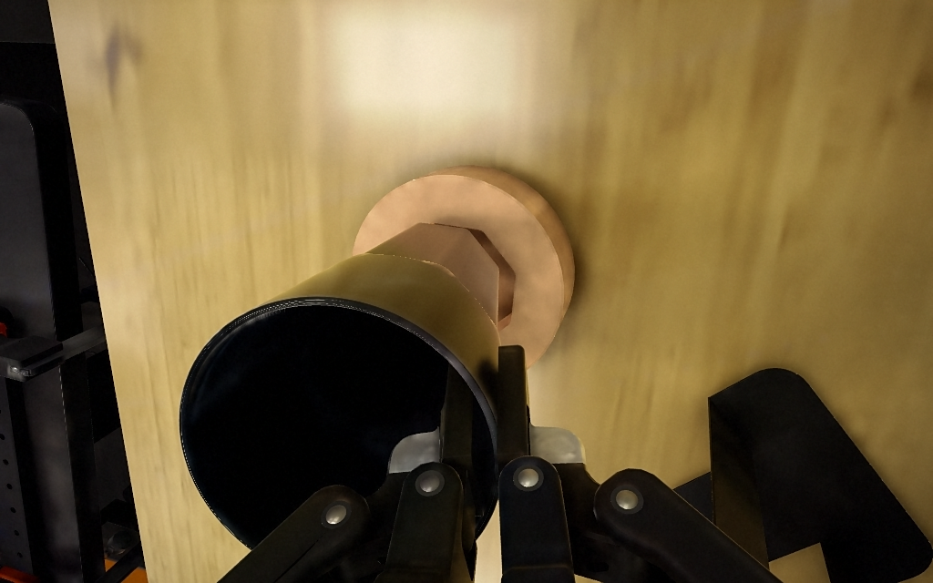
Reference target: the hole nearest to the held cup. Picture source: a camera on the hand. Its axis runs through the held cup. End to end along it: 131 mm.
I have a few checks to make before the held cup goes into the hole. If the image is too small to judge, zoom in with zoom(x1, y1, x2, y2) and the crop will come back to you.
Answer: zoom(120, 0, 640, 520)
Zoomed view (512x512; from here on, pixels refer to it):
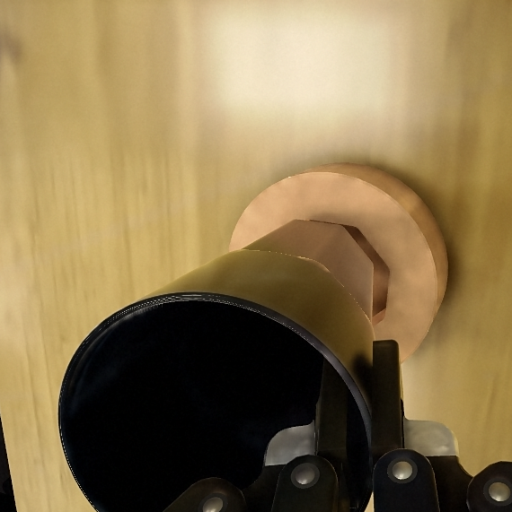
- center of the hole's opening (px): x=326, y=283
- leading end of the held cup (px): x=313, y=277
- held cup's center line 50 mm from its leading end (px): x=287, y=320
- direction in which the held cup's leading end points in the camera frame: [0.14, -0.32, 0.94]
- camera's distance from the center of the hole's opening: 28.0 cm
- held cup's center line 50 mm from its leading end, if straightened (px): x=265, y=319
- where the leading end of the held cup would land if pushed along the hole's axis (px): x=320, y=271
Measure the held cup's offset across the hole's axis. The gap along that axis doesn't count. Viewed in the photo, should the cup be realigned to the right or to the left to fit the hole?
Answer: Right
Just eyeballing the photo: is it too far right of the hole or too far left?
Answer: It's too far left.
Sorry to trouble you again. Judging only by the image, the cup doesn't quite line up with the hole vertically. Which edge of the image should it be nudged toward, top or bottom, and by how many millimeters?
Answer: Bottom, 5.3 mm
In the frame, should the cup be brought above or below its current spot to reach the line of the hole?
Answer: Below
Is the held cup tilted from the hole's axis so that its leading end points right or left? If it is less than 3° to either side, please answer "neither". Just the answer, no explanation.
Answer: left
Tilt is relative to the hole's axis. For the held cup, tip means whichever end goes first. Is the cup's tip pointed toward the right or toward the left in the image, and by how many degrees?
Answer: Toward the left, 9.5°
